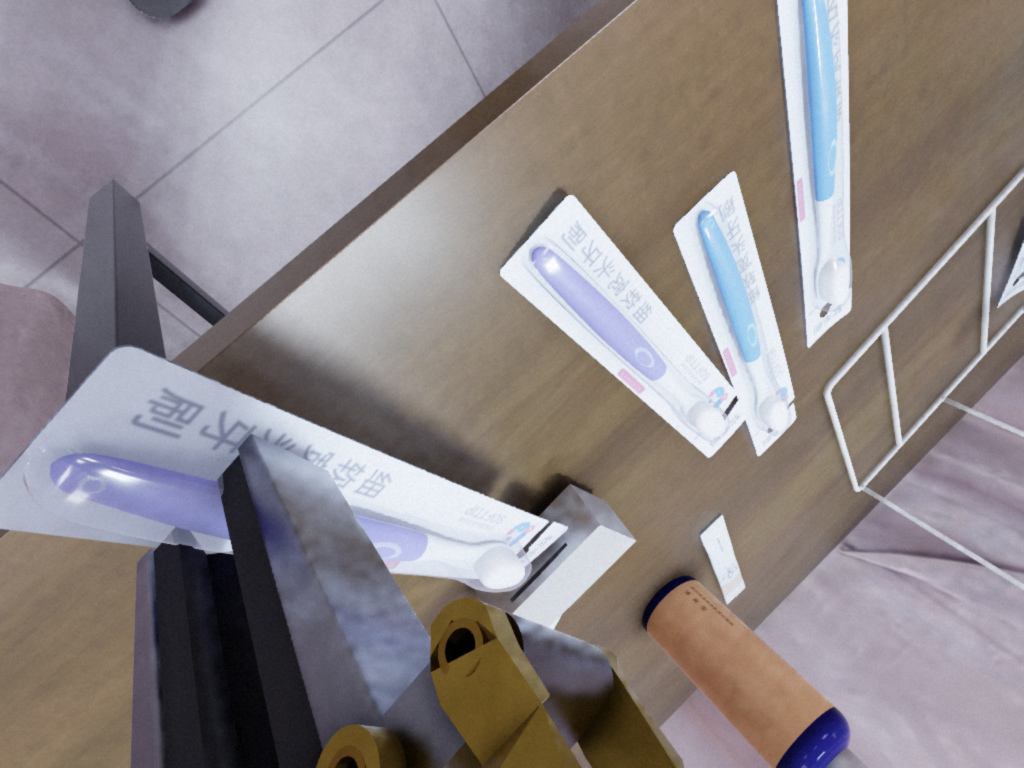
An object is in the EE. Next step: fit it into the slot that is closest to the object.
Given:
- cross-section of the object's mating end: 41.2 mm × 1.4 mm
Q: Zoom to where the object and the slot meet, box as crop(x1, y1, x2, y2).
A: crop(290, 318, 740, 768)
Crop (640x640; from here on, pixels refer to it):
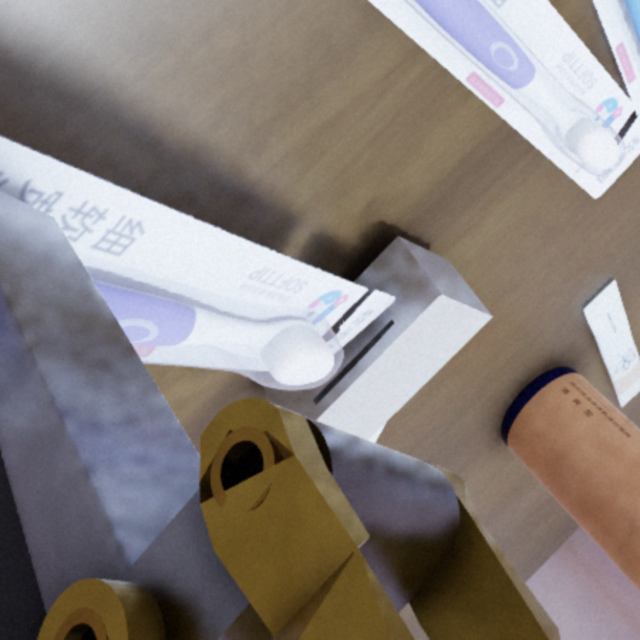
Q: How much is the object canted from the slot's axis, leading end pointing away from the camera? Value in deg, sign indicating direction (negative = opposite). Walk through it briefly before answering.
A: If it were straight, the object would be seen about 37° from end-on
It's seen about 23° from end-on
Its rear end leans 37 - 23 = 14° toward the camera, so its leading end points away from the camera
=> 14
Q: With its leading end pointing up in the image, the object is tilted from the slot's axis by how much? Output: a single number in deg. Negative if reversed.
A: 2
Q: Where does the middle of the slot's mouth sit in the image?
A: (353, 362)
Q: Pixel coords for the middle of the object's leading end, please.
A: (354, 335)
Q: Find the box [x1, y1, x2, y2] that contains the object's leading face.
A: [311, 299, 397, 371]
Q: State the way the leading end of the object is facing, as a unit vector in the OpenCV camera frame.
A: [0.42, 0.34, 0.84]
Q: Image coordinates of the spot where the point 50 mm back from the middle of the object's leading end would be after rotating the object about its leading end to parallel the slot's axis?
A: (260, 305)
